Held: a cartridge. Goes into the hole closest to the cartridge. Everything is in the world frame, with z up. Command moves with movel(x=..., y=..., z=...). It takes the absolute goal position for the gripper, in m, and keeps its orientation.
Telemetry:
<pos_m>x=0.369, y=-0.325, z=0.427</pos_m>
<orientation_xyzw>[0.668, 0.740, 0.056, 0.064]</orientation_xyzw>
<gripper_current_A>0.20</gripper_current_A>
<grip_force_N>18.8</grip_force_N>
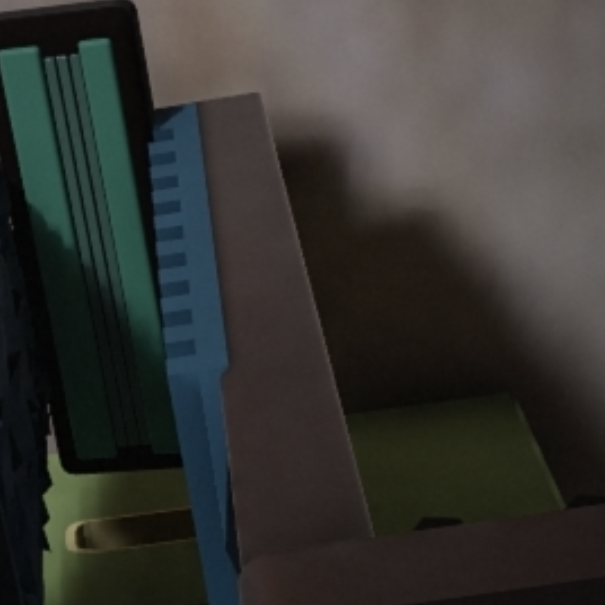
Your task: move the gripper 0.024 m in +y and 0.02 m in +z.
movel(x=0.369, y=-0.301, z=0.447)
